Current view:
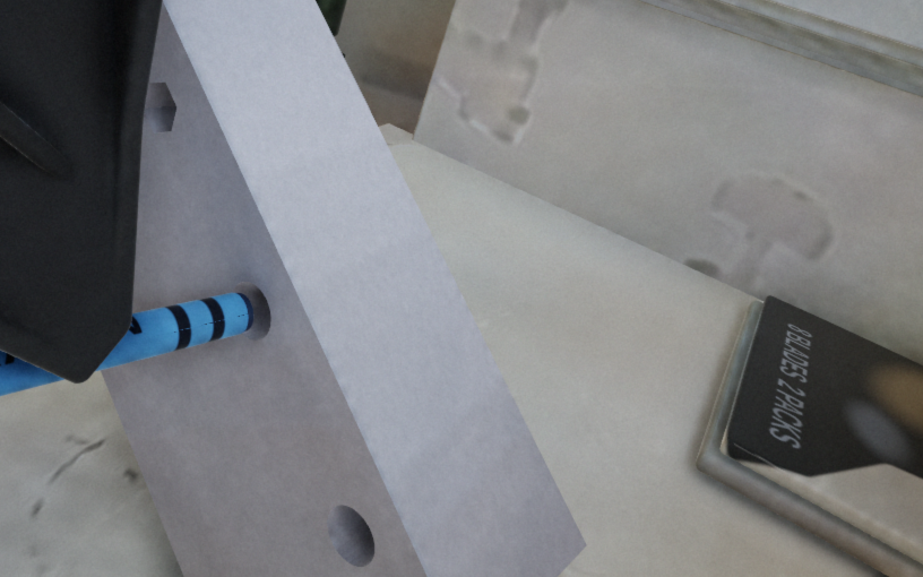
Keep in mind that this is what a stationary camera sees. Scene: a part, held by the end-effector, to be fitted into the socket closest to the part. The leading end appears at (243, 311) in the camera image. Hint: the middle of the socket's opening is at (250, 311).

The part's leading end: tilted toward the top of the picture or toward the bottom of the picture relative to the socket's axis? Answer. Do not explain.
down
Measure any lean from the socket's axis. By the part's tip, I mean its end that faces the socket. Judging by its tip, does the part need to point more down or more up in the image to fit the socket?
up
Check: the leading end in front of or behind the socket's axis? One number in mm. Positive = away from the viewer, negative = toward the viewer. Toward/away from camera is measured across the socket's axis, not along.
-0.4
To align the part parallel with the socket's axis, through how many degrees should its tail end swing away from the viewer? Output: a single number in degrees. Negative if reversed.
-2
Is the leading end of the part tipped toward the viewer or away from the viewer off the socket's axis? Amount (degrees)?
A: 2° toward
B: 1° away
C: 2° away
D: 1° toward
A
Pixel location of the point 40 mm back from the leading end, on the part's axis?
(30, 361)
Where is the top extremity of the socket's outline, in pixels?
(240, 282)
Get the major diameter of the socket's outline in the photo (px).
61 px
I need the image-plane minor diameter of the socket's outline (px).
38 px
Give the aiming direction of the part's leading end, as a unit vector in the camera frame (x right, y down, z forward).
[0.70, -0.11, 0.70]
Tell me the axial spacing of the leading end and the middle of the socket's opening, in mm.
1.9 mm
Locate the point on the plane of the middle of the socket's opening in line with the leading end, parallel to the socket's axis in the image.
(250, 308)
